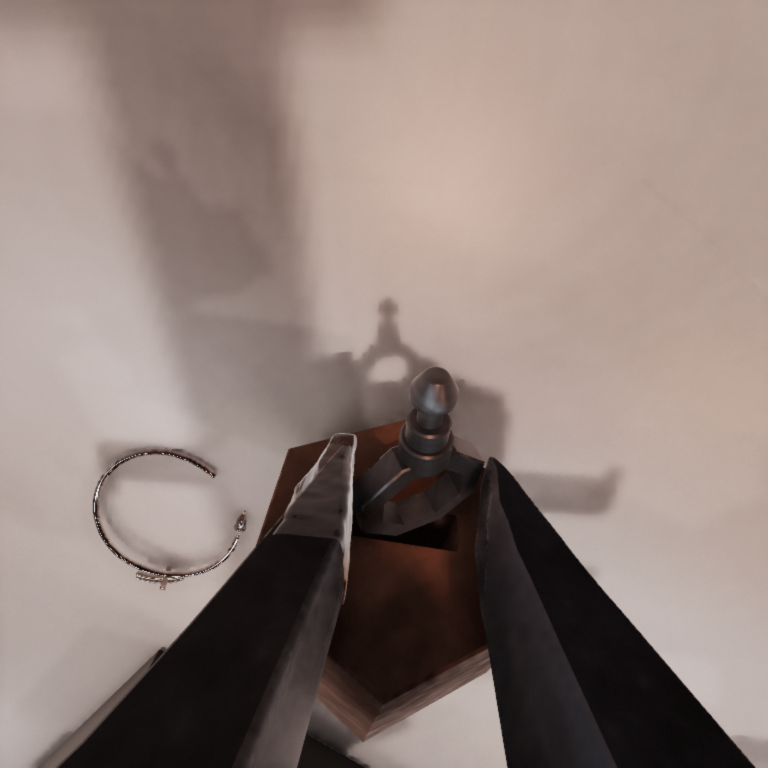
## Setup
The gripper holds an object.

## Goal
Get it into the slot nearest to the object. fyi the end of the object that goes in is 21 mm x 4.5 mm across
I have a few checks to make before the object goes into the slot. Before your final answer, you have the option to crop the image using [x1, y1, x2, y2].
[200, 200, 570, 570]
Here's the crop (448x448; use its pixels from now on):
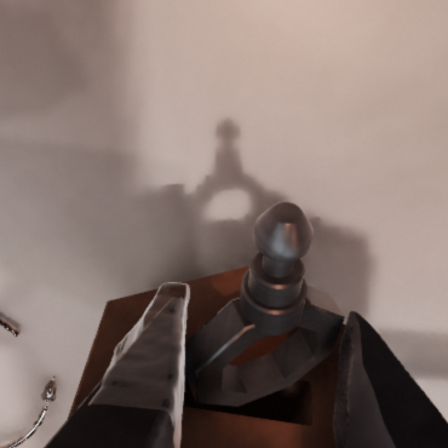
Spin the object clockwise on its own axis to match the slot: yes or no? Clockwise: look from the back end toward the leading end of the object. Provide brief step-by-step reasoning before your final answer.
Across its leading end, its midline runs from (221, 397) to (292, 370)
Matched to the slot, that would run from (218, 379) to (296, 387)
So it's rolled about 28° counterclockwise
So: Yes
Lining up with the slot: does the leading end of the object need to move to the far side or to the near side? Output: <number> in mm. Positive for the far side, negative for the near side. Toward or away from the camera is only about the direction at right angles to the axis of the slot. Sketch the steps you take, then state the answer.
Leading end at (257, 383), slot at (238, 391)
Gap along the axis ≈ 7.5 mm
Pushed straight in, it lands at (249, 409)
Its miss has a component of 12.5 px to the near side
Scale that way ≈ 5.58 px/mm
Offset = 12.5 / 5.58 = 2.2 mm
So: +2.2
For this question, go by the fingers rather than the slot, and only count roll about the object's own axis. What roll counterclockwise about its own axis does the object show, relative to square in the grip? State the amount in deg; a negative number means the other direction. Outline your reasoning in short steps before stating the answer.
Across its leading end, its midline runs from (221, 397) to (292, 370)
Square in the fingers, that would run from (218, 380) to (296, 386)
So it's rolled about 26° counterclockwise
So: +26
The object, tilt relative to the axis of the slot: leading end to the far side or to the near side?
Far side
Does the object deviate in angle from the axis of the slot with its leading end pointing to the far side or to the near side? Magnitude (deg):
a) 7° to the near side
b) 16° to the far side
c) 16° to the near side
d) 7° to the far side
d
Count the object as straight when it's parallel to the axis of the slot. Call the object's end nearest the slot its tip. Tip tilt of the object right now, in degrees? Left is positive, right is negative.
-4°
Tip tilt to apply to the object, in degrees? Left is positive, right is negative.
+4°
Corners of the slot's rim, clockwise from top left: (167, 359), (310, 381), (312, 426), (159, 402)
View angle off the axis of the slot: 32°
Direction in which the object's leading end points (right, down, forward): [-0.03, 0.69, 0.72]
